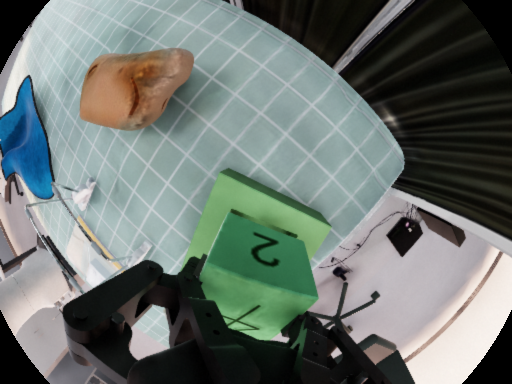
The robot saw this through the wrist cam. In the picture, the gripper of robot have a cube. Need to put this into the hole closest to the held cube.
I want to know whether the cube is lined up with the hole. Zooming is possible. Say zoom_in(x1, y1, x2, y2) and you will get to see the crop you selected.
zoom_in(180, 140, 400, 360)
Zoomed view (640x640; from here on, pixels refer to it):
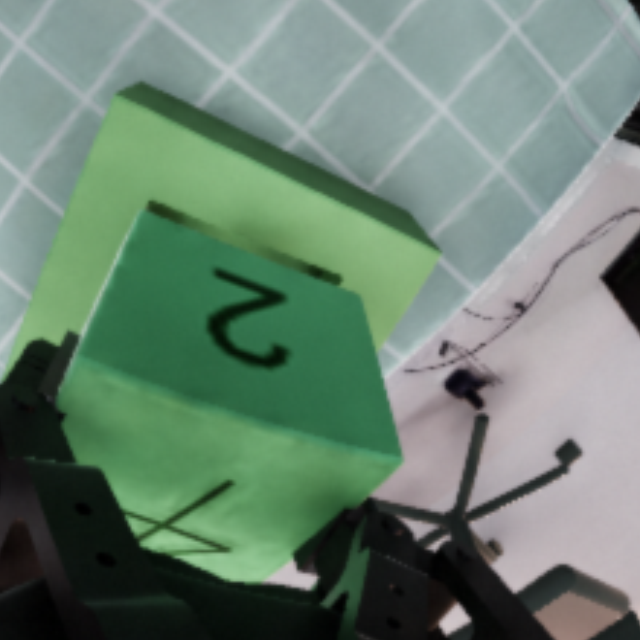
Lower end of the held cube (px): [200, 341]
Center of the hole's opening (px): [202, 325]
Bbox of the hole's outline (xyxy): [75, 189, 343, 433]
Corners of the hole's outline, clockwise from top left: [154, 189], [343, 277], [242, 433], [75, 361]
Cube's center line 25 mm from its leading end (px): [192, 398]
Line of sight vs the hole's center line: 30°
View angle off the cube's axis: 39°
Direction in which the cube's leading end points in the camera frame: [0.06, -0.33, 0.94]
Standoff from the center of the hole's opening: 33.0 mm
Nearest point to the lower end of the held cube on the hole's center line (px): [193, 376]
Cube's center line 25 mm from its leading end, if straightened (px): [192, 390]
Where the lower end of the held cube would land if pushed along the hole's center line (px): [208, 293]
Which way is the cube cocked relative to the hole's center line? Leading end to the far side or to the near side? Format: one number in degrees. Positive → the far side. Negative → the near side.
-7
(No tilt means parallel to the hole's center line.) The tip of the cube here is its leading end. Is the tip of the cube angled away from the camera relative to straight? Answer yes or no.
no
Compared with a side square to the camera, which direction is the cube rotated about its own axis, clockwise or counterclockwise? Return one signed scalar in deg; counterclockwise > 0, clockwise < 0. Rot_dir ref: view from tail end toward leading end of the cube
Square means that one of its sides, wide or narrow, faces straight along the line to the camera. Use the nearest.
-19
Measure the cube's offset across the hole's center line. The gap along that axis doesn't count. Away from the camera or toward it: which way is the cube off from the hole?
toward
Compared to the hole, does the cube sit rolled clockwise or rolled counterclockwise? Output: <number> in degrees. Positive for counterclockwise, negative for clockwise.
-1
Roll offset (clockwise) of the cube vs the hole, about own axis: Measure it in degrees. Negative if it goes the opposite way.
+1
